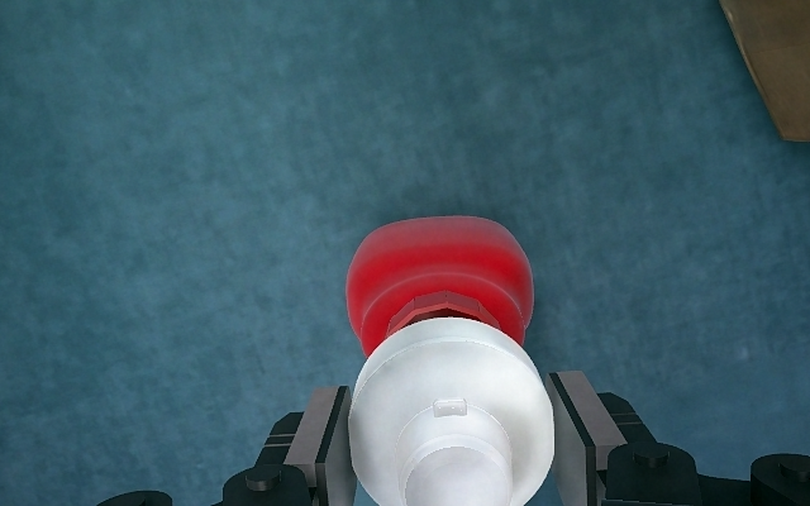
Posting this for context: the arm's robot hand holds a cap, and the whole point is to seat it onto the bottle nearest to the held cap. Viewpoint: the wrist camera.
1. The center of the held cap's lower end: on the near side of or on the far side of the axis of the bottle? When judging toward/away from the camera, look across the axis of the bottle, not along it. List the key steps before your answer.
Leading end at x=448, y=408, bottle at x=444, y=365
Gap along the axis ≈ 43.2 mm
Pushed straight on, it lands at x=443, y=344
Its miss has a component of 21.5 px to the near side
Scale that way ≈ 3.48 px/mm
Offset = 21.5 / 3.48 = 6.2 mm
Final answer: near side
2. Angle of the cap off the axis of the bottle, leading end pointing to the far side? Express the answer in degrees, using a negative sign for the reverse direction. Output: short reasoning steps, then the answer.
If it were straight, the cap would be seen about 23° from end-on
It's seen about 24° from end-on
Its rear end leans 24 - 23 = 1° to the far side, so its leading end points to the near side
Final answer: -1
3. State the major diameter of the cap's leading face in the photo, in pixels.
192 px
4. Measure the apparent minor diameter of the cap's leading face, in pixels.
178 px
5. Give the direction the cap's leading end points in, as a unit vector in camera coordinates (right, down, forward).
[0.02, -0.21, 0.98]
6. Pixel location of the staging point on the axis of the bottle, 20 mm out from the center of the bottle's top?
x=446, y=393
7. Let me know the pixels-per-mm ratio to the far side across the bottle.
3.5
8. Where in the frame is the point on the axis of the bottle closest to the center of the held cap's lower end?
x=449, y=435
